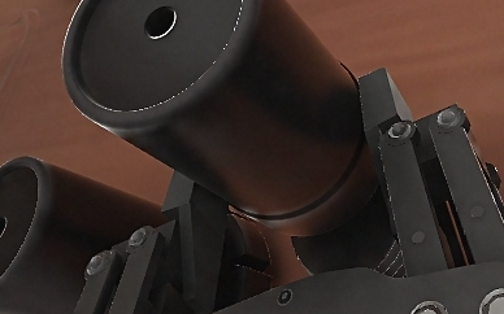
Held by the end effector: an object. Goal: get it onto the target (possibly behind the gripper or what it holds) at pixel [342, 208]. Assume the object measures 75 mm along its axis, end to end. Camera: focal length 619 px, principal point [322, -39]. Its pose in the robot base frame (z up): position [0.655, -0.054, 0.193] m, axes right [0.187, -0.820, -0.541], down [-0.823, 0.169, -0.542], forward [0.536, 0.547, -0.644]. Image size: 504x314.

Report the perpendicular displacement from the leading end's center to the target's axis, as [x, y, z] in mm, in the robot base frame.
[-11.8, -5.9, 0.0]
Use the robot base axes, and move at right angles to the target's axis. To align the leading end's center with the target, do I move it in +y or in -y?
-y
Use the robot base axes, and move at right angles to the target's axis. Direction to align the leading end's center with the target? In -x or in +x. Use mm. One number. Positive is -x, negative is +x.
11.8
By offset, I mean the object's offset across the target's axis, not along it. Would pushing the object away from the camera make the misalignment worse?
Yes
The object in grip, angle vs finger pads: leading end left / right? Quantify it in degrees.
2 degrees left
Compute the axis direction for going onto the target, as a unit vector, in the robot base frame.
[0.00, 0.00, -1.00]
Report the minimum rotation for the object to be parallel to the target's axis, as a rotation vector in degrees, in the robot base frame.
[-12, 1, 0]
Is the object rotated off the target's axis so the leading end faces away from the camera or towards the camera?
away
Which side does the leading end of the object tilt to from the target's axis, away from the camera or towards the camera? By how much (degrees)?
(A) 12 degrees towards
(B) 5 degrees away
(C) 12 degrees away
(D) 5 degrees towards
C
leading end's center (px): [310, 151]
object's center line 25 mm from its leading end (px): [271, 117]
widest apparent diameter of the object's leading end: 166 px
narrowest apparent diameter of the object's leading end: 143 px
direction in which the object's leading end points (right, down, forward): [0.36, 0.55, 0.75]
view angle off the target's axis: 35 degrees
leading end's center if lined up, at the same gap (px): [320, 196]
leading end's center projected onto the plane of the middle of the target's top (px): [331, 164]
